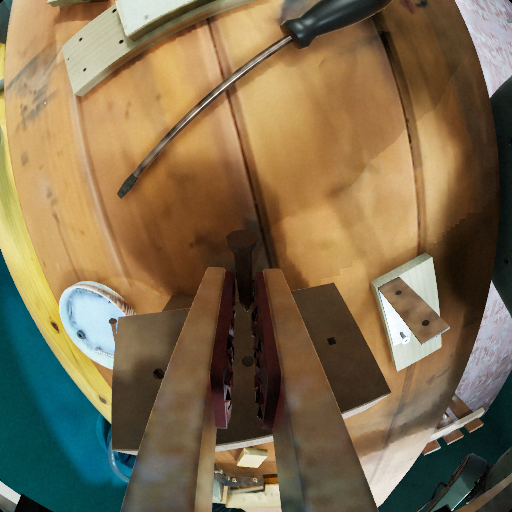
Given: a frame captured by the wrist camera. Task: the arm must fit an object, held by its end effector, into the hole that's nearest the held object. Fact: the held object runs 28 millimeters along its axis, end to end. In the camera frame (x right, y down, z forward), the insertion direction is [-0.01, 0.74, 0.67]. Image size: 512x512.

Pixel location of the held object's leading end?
[246, 310]

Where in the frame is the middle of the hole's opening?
[247, 361]

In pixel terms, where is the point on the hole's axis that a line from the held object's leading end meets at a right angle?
[246, 324]

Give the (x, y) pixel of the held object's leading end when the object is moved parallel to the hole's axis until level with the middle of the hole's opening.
[247, 350]

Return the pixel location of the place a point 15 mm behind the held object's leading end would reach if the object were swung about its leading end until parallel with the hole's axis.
[245, 279]

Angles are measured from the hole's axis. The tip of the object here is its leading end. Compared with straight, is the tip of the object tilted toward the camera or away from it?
The tip is tilted 5° toward the camera.

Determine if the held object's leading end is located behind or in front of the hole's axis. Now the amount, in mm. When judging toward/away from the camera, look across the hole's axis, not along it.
5.0 mm behind

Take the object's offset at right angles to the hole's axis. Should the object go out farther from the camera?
No

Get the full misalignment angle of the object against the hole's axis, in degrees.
5
